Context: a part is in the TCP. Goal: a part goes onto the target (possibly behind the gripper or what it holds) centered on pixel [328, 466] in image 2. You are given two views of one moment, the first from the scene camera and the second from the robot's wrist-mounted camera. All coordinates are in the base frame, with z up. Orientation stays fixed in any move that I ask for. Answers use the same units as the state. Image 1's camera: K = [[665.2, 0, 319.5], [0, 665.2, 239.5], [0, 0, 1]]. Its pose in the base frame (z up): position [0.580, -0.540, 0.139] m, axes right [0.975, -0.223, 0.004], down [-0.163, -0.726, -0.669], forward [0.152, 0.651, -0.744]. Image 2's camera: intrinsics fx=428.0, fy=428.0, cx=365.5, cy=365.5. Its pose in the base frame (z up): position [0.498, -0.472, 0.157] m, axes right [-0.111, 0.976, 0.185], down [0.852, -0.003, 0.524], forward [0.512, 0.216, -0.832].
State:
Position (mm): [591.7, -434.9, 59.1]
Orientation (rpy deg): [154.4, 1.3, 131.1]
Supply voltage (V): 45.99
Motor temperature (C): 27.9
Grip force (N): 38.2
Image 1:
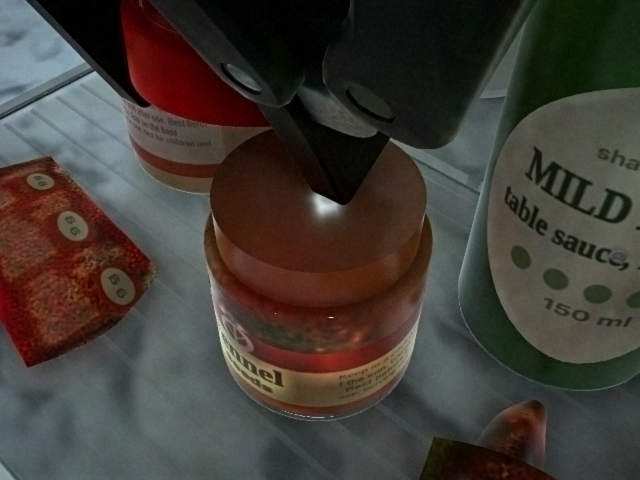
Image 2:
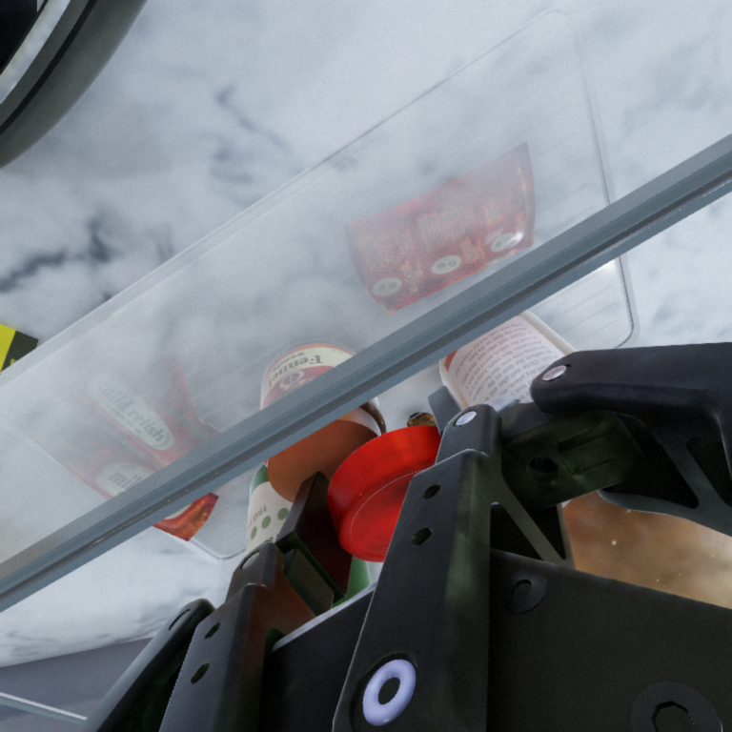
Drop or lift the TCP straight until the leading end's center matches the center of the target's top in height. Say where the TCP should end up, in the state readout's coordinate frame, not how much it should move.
[591.7, -434.9, 44.1]
